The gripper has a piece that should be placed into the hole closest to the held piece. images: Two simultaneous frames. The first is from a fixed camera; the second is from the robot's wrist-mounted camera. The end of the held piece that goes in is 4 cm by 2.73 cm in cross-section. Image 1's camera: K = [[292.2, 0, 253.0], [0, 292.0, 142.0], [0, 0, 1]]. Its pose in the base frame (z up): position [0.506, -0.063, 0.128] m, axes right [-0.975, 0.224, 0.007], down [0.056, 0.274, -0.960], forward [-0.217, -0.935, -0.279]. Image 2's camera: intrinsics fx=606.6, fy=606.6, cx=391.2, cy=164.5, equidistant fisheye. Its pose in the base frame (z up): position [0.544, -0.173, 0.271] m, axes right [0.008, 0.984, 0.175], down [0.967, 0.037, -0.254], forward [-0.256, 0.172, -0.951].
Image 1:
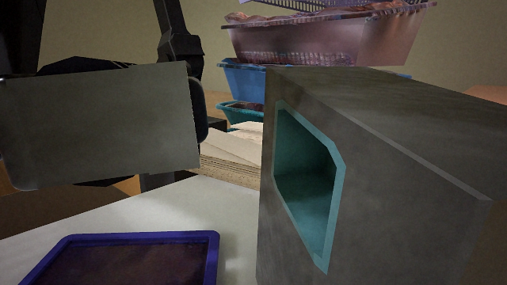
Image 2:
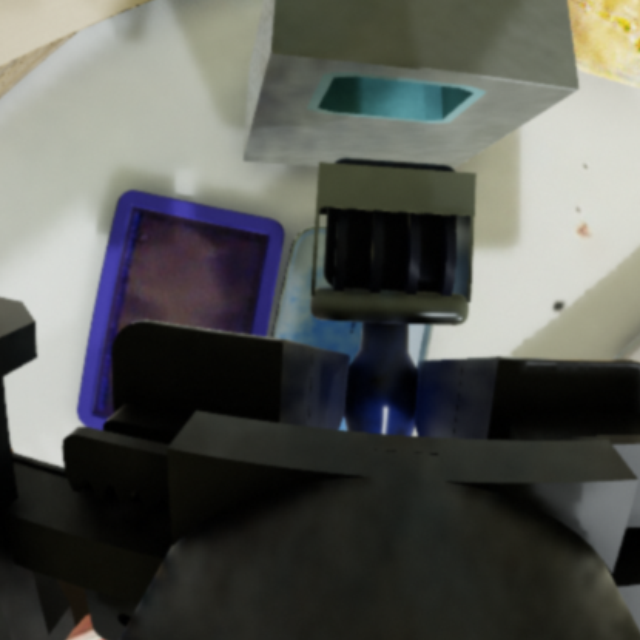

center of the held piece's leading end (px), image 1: (205, 104)
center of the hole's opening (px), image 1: (296, 172)
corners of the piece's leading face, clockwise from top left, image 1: (201, 77), (202, 80), (210, 142), (207, 120)
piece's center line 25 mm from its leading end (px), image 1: (111, 115)
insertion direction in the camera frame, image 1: [0.97, -0.06, 0.22]
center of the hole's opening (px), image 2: (393, 100)
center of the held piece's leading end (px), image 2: (393, 163)
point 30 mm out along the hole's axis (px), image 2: (394, 193)
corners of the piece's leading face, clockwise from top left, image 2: (335, 154), (457, 163), (446, 171), (333, 164)
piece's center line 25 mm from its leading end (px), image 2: (388, 256)
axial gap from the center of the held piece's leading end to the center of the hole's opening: 26.5 mm
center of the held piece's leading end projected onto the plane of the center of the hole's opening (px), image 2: (392, 73)
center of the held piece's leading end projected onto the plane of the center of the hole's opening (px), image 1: (294, 102)
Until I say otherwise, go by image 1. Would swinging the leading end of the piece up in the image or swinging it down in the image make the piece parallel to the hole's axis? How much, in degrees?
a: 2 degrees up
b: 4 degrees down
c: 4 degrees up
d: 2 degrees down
b
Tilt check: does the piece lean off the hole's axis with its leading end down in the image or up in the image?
up
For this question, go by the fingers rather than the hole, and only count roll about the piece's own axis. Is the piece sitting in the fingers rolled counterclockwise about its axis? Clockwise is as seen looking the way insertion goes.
no
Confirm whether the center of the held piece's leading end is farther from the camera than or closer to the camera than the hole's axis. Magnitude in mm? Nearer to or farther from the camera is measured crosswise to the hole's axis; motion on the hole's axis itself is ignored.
2.0 mm closer
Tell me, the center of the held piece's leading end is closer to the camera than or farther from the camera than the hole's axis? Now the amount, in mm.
2.0 mm closer
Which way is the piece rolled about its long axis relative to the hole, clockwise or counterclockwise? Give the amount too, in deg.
10 degrees counterclockwise
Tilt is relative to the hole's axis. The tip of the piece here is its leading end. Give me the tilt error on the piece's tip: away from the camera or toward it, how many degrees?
Toward the camera, 4°
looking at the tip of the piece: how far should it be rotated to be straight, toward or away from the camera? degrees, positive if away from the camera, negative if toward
+4°
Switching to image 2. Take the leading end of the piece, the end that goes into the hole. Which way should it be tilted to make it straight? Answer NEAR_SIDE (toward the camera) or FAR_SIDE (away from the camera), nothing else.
FAR_SIDE
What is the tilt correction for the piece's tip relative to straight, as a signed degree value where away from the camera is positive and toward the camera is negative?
+5°
